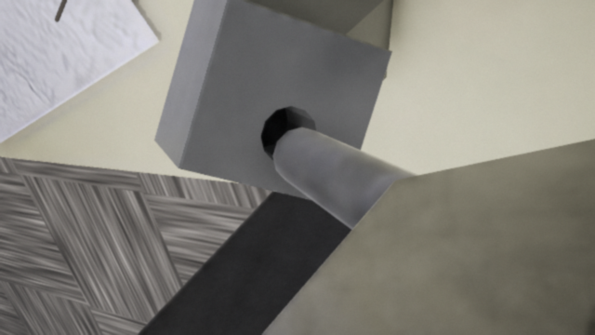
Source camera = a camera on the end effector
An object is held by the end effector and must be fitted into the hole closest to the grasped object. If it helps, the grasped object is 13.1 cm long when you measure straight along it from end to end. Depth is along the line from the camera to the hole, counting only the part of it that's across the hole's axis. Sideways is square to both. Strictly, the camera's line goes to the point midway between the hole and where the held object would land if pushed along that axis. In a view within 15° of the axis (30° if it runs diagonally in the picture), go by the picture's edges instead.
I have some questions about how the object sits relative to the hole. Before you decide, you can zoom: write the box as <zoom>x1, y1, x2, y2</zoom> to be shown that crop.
<zoom>180, 30, 460, 310</zoom>
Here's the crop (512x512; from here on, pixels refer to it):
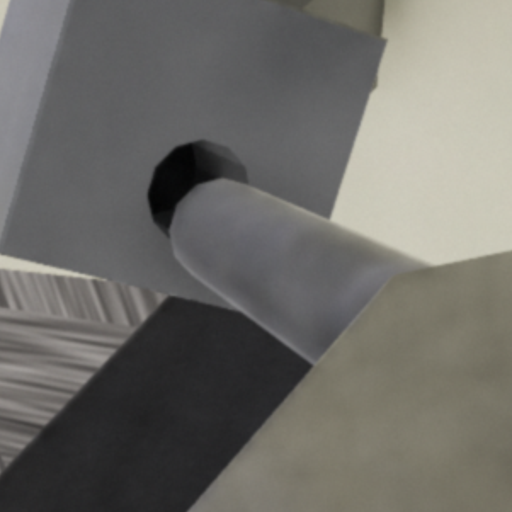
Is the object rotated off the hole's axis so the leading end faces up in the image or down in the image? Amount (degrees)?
0°
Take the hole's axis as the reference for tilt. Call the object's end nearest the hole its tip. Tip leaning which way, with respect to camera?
Away from the camera.
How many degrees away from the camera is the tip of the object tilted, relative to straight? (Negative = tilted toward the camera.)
5°
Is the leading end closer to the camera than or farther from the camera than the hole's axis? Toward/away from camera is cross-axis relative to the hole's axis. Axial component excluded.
closer
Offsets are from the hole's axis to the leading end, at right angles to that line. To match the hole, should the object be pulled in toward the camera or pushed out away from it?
Pushed out
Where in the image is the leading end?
[216, 228]
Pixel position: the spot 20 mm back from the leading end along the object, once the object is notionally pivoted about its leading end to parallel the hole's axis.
[290, 272]
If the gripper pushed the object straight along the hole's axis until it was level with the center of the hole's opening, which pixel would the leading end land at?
[154, 191]
